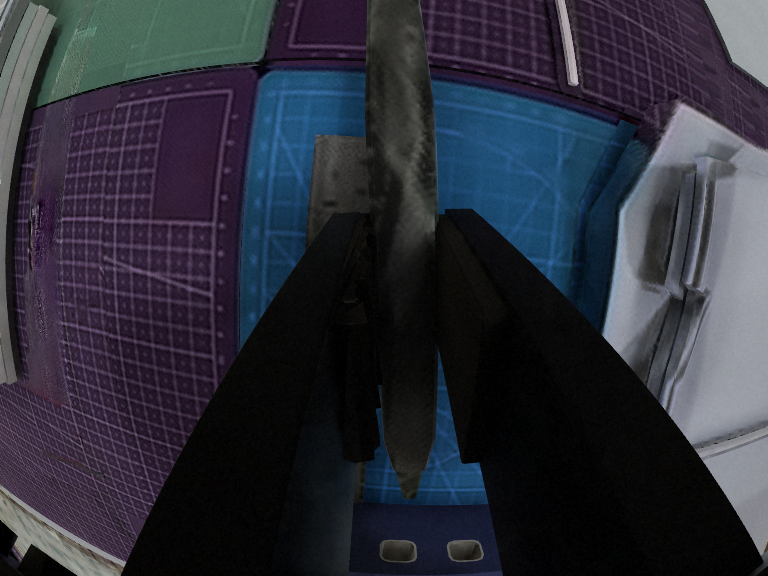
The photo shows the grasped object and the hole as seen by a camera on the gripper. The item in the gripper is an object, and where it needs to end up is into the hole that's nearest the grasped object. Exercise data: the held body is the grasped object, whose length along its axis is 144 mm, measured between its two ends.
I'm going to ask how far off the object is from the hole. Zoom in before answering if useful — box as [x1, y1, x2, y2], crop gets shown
[280, 336, 520, 576]
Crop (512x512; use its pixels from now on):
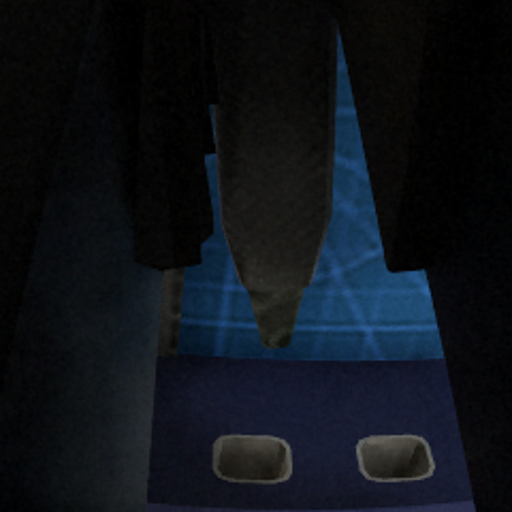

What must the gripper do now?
Swing the object's rear end 6 degrees to the right and 9 degrees further from the camera, pivoting on its leading end. Move the object 1.9 mm further from the camera. Then guide it straight in.

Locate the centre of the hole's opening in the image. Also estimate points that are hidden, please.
[252, 458]

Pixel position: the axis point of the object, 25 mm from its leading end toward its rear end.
[275, 230]

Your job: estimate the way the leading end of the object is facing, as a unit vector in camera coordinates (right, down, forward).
[0.05, 0.96, 0.29]

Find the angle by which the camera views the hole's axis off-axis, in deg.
38 degrees

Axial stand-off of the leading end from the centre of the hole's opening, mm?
31.7 mm

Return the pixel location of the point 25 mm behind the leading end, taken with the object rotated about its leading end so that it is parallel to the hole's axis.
[299, 215]

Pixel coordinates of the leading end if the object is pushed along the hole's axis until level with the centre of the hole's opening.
[252, 466]
